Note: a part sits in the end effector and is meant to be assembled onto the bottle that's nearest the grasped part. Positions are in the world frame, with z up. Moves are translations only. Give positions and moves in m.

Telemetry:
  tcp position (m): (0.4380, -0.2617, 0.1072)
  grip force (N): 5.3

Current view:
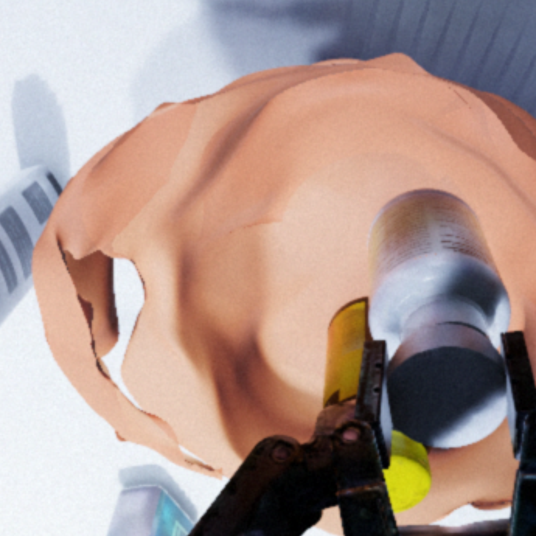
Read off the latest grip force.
5.3 N
